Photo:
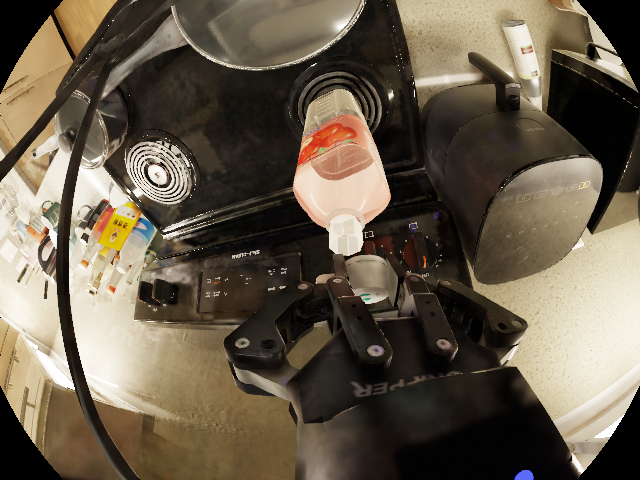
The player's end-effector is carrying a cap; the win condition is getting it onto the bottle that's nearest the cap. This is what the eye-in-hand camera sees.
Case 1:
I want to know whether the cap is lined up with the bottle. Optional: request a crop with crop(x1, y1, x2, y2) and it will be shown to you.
crop(290, 200, 400, 310)
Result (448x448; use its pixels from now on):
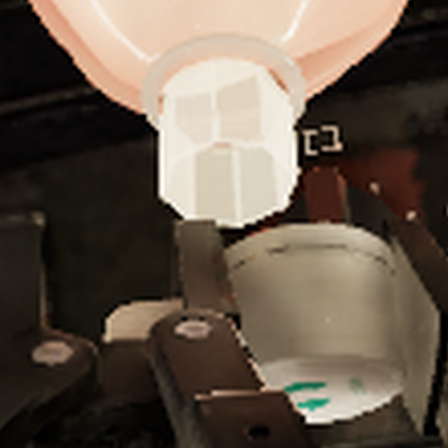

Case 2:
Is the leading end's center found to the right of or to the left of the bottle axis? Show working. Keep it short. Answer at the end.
Leading end at [302, 268], bottle at [227, 185]
Gap along the axis ≈ 20.1 mm
Pushed straight on, it lands at [293, 178]
Its miss has a component of 65.9 px right
Scale that way ≈ 5.42 px/mm
Offset = 65.9 / 5.42 = 12.2 mm
So: right
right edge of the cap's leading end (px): [393, 260]
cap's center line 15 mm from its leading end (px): [310, 348]
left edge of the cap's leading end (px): [210, 277]
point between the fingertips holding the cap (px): [294, 271]
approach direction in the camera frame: [0.03, -0.76, 0.65]
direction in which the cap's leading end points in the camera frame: [0.00, -0.82, 0.58]
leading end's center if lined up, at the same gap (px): [232, 275]
